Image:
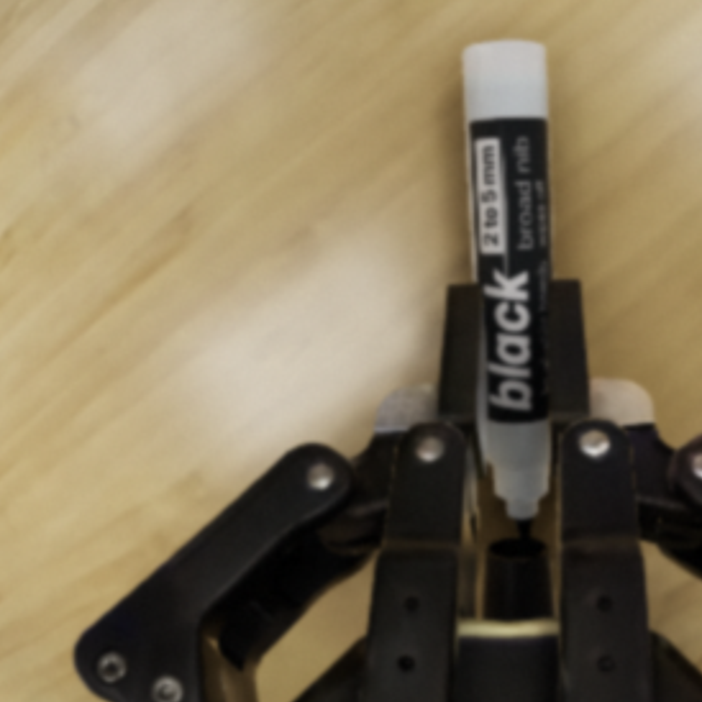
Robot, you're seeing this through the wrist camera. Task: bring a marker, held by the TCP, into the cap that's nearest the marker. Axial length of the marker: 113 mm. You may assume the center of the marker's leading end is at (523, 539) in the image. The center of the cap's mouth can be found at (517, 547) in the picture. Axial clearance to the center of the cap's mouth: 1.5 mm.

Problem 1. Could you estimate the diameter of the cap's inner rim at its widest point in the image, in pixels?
57
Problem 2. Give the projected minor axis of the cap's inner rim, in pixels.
21
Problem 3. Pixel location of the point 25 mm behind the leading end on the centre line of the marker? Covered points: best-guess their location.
(520, 442)
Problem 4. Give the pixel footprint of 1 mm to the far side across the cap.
1.6
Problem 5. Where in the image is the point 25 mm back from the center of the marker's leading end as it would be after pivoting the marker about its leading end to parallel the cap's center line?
(521, 439)
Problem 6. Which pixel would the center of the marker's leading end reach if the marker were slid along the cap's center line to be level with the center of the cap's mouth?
(523, 545)
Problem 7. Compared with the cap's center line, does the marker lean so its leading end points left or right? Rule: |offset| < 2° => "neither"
neither
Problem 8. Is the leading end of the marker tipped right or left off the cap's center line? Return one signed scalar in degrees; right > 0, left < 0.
1
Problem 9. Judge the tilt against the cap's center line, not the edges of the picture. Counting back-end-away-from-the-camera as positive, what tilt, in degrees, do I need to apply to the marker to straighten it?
5 degrees
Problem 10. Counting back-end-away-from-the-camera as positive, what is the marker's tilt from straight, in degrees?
-5 degrees
